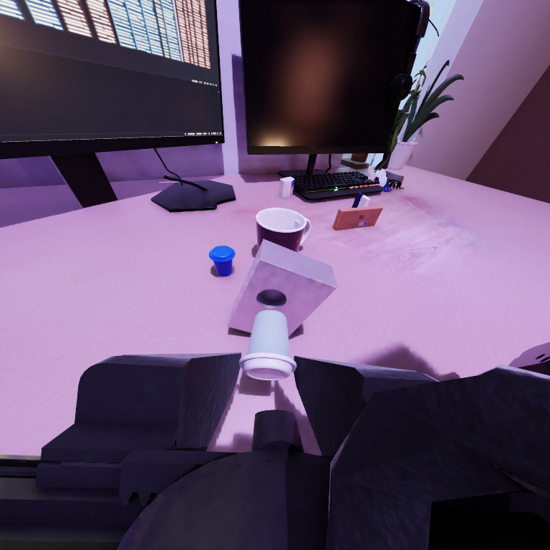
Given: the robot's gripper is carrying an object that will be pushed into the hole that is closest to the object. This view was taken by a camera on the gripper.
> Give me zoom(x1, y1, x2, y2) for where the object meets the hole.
zoom(200, 230, 360, 390)
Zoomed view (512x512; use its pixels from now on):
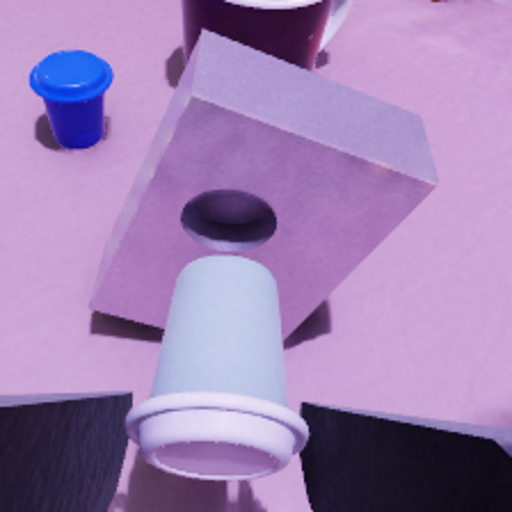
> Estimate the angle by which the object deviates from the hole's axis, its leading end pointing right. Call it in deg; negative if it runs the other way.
-1
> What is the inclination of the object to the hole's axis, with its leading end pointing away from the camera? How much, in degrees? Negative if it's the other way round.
-4
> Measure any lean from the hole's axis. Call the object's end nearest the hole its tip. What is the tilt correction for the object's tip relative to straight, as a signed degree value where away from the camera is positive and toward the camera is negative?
+4°
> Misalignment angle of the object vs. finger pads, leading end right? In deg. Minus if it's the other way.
1
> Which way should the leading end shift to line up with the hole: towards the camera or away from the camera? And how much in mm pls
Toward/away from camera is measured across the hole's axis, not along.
4.5 mm away
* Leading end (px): (227, 279)
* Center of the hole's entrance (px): (228, 222)
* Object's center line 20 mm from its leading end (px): (221, 356)
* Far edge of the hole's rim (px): (226, 251)
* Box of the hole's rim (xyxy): [180, 189, 276, 251]
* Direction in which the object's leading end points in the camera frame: [0.05, -0.72, 0.69]
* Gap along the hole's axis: 22.2 mm
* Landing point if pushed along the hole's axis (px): (232, 212)
